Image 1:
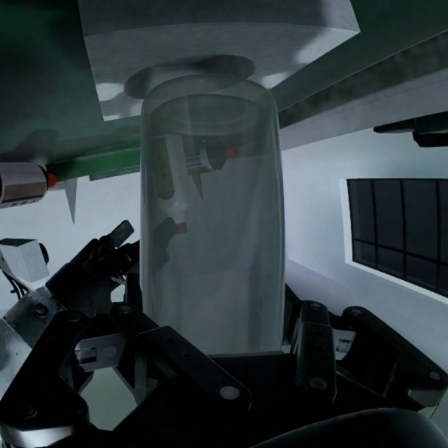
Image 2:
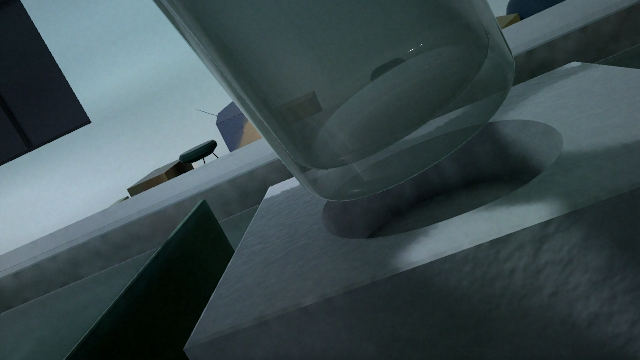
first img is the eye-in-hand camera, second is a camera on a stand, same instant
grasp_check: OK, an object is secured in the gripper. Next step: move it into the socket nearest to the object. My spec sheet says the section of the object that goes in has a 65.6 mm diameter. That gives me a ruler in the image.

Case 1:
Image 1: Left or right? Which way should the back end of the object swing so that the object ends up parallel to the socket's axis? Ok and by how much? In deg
right, 7°
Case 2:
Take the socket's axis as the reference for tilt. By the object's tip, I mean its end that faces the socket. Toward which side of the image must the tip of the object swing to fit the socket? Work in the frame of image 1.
Left
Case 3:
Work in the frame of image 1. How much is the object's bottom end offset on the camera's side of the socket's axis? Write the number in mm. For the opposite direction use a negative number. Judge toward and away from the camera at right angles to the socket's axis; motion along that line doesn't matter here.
0.3
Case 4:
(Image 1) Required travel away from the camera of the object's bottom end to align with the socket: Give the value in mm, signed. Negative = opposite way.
0.3
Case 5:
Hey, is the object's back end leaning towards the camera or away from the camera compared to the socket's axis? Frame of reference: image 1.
towards
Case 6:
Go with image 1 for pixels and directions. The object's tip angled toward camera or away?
away
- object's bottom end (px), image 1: (207, 104)
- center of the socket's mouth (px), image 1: (189, 79)
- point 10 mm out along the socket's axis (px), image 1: (193, 98)
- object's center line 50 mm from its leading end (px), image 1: (211, 202)
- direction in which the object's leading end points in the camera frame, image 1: [0.00, -1.00, -0.01]
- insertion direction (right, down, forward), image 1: [-0.17, -0.97, -0.20]
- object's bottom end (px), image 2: (402, 123)
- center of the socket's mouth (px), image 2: (430, 171)
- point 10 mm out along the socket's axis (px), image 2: (417, 139)
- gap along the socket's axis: 14.4 mm
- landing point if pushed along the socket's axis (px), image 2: (419, 168)
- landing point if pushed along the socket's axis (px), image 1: (202, 77)
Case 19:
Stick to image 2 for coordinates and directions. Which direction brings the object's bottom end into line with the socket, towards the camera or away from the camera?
towards
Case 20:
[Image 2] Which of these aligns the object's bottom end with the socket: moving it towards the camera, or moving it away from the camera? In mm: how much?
towards, 6.0 mm
